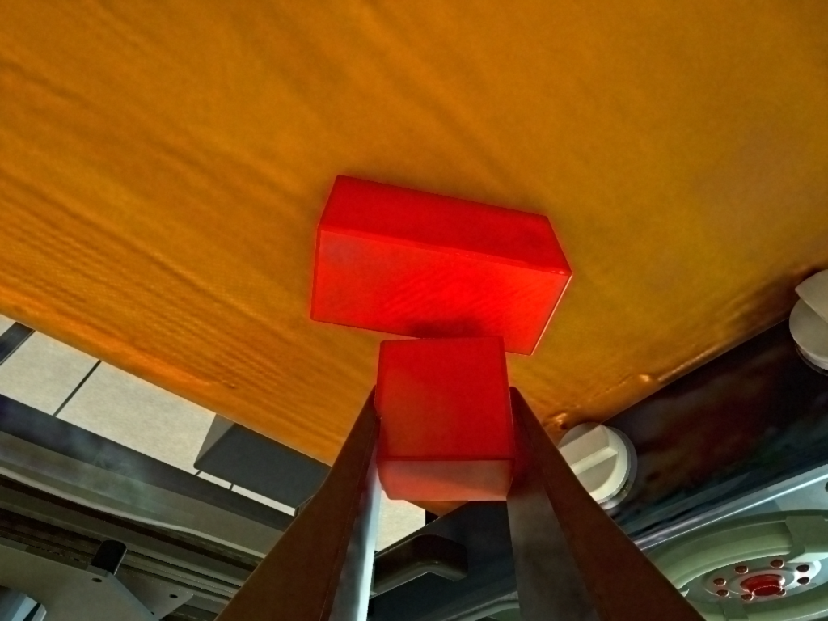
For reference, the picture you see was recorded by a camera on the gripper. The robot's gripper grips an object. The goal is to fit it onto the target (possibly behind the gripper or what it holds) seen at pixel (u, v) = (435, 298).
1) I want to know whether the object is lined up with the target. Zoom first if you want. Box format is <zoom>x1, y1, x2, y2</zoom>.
<zoom>150, 90, 650, 590</zoom>
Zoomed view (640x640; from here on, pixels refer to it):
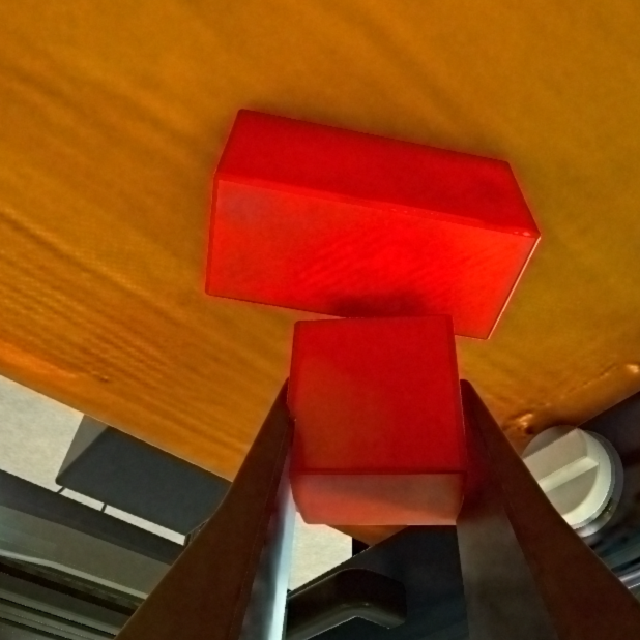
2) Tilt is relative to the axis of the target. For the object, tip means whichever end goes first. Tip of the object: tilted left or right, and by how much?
Right by 2°
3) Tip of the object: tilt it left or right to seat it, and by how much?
Left by 2°
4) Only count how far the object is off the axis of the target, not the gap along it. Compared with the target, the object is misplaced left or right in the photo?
Right
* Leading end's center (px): (376, 355)
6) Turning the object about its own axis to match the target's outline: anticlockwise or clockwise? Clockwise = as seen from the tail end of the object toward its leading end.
Clockwise
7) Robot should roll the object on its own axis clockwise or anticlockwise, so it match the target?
clockwise
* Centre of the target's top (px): (365, 267)
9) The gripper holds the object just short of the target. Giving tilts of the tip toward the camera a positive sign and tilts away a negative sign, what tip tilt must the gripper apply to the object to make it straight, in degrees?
-14°
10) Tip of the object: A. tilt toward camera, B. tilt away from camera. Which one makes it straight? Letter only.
B
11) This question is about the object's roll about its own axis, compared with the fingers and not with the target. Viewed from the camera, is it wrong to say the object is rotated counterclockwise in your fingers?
No
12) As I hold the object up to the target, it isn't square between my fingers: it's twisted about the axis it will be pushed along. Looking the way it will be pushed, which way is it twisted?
Counterclockwise
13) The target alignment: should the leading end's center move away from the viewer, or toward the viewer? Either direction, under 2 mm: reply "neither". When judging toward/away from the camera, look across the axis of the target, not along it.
Toward
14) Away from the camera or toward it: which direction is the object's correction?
Toward the camera.
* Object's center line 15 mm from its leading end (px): (377, 424)
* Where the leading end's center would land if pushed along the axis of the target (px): (375, 335)
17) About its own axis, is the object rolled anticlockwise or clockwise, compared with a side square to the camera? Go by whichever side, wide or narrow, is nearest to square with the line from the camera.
Anticlockwise
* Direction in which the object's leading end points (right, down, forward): [0.03, -0.79, 0.61]
